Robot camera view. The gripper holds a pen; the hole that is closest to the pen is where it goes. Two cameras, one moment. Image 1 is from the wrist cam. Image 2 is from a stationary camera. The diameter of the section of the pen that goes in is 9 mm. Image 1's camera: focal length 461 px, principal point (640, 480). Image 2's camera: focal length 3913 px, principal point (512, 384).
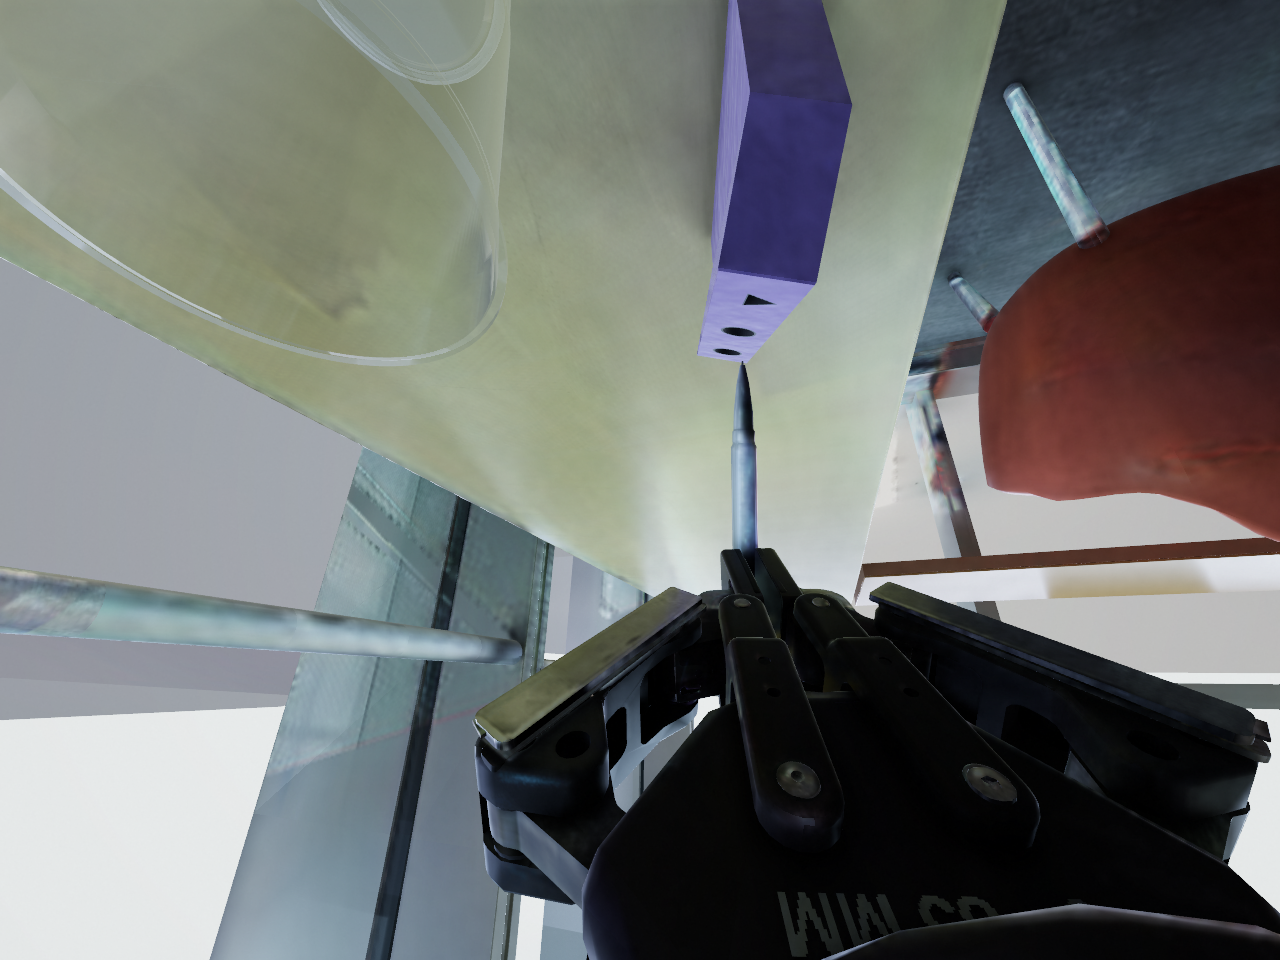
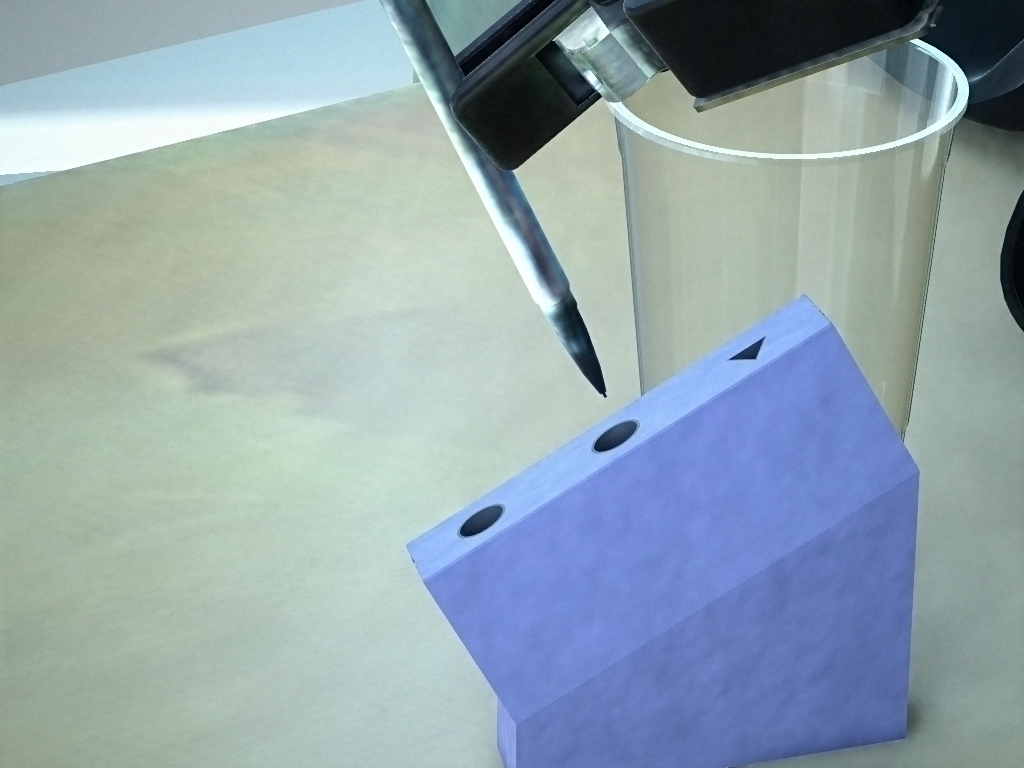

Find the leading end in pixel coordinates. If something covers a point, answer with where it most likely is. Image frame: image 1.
(742, 361)
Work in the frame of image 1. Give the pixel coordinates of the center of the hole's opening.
(738, 332)
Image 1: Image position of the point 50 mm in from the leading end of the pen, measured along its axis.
(744, 501)
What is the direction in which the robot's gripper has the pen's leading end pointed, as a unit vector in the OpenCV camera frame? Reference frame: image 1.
[-0.01, -1.00, 0.00]
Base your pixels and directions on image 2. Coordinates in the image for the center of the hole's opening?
(615, 436)
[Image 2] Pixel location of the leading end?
(605, 396)
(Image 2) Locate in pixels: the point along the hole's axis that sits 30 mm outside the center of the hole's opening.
(549, 329)
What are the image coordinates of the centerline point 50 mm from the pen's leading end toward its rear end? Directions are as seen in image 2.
(516, 221)
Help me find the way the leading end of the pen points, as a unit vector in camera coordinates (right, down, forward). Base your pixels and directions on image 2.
[0.40, 0.76, 0.52]
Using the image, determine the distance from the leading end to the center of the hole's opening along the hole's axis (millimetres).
10.5 mm
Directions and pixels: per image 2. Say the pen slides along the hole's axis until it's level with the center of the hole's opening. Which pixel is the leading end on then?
(628, 434)
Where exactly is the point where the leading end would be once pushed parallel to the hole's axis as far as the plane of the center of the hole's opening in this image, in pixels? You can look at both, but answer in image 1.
(748, 331)
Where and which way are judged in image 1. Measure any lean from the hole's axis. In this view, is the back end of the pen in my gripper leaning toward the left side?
No
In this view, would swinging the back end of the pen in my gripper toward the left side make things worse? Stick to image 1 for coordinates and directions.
No
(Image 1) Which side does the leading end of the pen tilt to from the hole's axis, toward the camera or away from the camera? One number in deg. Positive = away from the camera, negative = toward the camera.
3
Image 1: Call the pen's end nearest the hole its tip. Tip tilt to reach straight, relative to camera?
3° toward the camera.
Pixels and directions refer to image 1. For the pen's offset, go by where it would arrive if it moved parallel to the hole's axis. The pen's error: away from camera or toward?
Toward the camera.
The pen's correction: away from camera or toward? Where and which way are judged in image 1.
Away from the camera.
